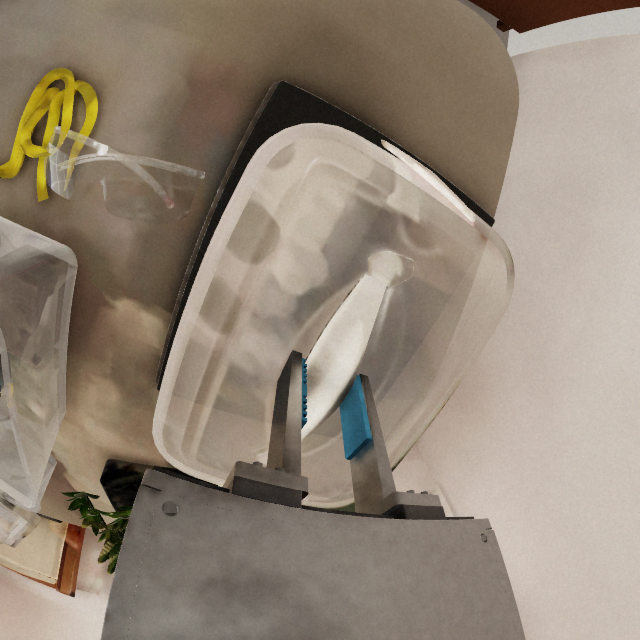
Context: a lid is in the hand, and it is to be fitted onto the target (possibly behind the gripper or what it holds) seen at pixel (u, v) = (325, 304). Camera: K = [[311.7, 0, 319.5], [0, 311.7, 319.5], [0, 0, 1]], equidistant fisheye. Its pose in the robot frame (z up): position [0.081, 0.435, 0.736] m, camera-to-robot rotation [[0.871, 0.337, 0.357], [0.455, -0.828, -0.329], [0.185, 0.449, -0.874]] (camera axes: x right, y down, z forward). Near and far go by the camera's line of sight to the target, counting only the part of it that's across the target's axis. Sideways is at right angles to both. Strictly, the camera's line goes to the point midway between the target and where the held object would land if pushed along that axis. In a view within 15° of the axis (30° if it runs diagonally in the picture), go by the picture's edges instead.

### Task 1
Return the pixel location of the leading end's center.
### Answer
[328, 367]
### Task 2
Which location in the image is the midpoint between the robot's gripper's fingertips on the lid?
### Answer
[323, 378]
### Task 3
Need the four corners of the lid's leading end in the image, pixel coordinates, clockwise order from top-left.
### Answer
[281, 98], [526, 258], [352, 508], [145, 452]
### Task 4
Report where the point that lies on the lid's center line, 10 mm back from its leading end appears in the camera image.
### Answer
[330, 375]
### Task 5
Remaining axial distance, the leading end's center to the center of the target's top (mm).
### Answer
61.2 mm
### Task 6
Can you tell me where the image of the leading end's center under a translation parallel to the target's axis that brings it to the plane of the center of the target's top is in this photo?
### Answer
[311, 322]
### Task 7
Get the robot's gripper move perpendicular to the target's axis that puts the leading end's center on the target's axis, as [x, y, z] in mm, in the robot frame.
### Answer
[2.9, 18.0, 0.0]
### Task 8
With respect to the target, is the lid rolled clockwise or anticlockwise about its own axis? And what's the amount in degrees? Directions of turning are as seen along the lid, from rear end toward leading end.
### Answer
1° clockwise
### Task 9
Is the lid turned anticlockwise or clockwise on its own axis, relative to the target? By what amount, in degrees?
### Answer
1° clockwise
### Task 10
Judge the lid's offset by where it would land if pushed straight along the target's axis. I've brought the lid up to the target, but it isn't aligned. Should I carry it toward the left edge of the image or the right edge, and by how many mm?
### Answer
The right edge, 15.3 mm
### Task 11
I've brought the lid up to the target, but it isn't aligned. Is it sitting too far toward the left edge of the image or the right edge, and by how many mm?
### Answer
The left edge, 15.3 mm
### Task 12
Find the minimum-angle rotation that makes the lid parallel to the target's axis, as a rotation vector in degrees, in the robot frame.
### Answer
[4, 6, 0]
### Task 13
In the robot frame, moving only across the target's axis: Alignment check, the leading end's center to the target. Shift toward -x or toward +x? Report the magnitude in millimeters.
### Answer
2.9 mm +x
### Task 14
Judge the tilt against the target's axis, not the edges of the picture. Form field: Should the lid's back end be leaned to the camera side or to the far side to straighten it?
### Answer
The back end should be leaned 7° to the far side.
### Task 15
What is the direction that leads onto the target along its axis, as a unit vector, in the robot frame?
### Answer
[0.00, 0.00, -1.00]
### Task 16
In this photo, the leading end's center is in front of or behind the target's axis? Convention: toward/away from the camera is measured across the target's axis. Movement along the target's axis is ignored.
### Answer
behind
